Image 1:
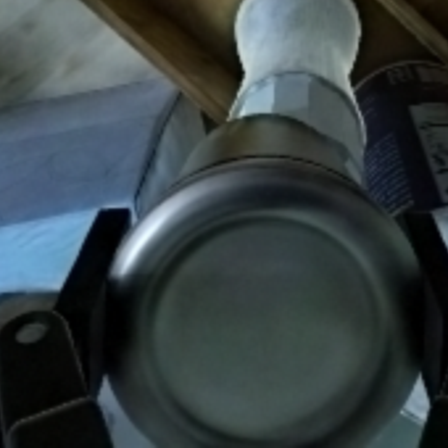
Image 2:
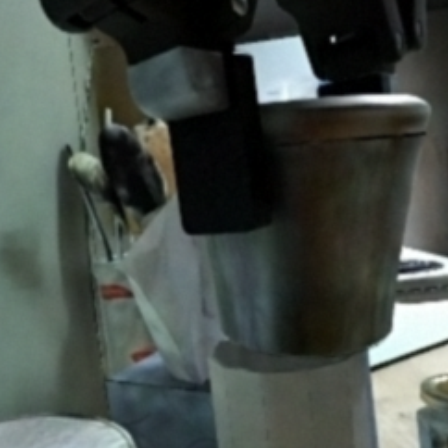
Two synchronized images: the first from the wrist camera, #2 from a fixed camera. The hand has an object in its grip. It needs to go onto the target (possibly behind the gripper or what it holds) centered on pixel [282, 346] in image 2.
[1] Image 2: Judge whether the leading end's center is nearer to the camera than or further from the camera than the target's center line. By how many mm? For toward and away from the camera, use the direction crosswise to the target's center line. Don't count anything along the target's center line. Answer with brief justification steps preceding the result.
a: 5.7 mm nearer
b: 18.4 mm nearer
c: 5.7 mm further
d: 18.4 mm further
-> Image 2: leading end at (302, 323), target at (282, 346)
Image 1: leading end at (264, 197), target at (294, 196)
Let g be the gap along the axis, d the offset away from image 2's camera, and s the offset to the right in image 2
s ≈ 6.3 mm
In image 2 it looks 6.0 mm out along the axis: 0.96 g + 0.29 d - 0.01 s = 6.0
In image 1 it looks -8.2 mm across the axis (right is positive): -0.83 d - 0.55 s = -8.2
Solving: g = 4.6 mm, d = 5.7 mm
So: c
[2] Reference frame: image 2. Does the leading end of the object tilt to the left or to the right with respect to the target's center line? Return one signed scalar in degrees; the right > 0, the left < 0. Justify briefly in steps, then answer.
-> Leading end at (302, 323)
50 mm back along its center line: (297, 150)
If it were straight, that would be at (284, 151)
The difference has a component of 11.9 px to the right
At about 3.68 px/mm, that's 11.9 / 3.68 = 3.2 mm
Its tail end leans asin(3.2 / 50) = 4° that way, so its leading end points to the left
So: -4
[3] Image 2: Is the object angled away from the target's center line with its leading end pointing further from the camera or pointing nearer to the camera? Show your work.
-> If it were straight, the object would be seen about 75° from end-on
It's seen about 69° from end-on
Its tail end leans 75 - 69 = 6° nearer to the camera, so its leading end points further from the camera
So: further
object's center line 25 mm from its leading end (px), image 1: (265, 241)
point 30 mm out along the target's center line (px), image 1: (292, 262)
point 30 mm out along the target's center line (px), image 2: (271, 241)
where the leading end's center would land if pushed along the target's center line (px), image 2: (304, 339)
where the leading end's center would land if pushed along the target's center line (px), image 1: (265, 188)
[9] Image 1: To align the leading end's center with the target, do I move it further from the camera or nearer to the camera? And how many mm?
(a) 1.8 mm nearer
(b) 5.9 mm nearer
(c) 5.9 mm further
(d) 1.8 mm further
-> d
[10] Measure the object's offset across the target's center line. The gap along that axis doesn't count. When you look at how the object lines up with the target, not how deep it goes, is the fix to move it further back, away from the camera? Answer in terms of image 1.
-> Yes
